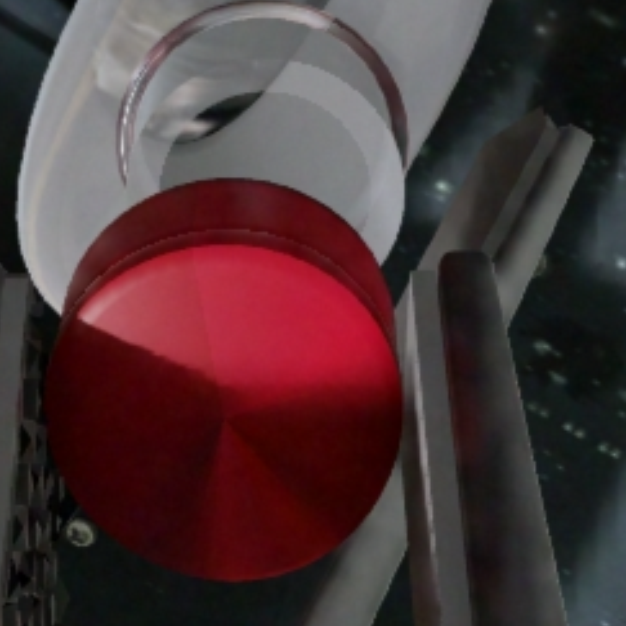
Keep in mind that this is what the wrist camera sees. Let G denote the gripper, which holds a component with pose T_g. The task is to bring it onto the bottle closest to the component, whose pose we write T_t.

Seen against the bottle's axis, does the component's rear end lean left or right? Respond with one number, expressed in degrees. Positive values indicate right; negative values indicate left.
-1

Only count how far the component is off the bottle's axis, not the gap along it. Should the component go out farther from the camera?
No

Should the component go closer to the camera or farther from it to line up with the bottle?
Closer

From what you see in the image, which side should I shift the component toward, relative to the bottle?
The right

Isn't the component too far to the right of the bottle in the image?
No

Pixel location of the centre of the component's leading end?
(229, 339)

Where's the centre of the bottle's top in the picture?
(264, 194)

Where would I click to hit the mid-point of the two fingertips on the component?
(225, 359)

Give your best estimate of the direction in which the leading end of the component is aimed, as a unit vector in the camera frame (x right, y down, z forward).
[0.06, -0.27, 0.96]

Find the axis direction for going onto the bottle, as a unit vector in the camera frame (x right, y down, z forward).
[0.04, -0.27, 0.96]

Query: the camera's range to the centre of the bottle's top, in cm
17.2 cm

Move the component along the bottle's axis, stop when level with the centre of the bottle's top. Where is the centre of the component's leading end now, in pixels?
(229, 326)

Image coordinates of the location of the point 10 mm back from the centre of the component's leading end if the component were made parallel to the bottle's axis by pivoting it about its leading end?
(229, 382)
